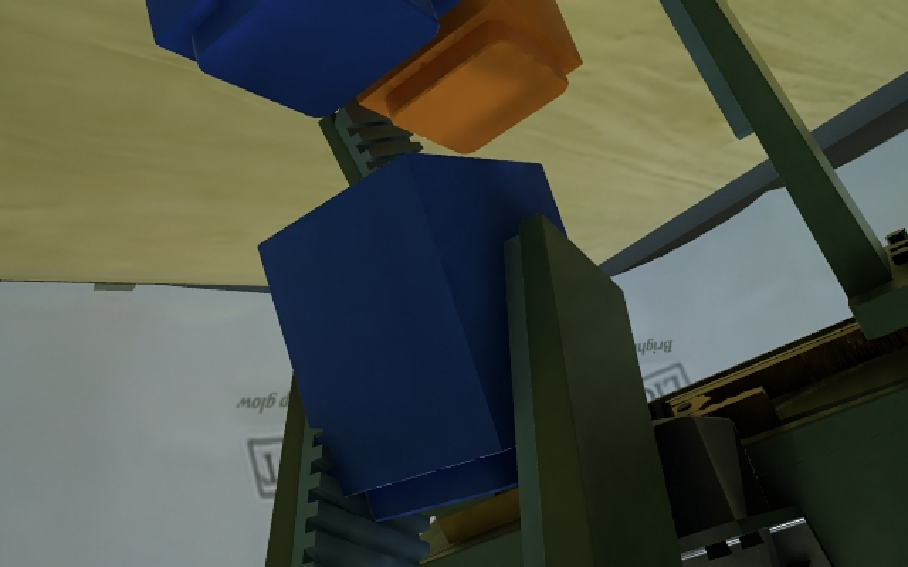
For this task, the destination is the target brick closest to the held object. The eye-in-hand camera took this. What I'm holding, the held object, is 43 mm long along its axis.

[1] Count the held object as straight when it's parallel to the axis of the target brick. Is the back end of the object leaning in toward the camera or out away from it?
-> away
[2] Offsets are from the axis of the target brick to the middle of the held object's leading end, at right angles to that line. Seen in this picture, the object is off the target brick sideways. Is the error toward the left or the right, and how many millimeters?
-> Toward the right, 4.0 mm
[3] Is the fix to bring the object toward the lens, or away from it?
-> Toward the lens, 14.4 mm.
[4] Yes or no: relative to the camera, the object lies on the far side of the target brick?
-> Yes
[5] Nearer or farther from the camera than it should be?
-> farther
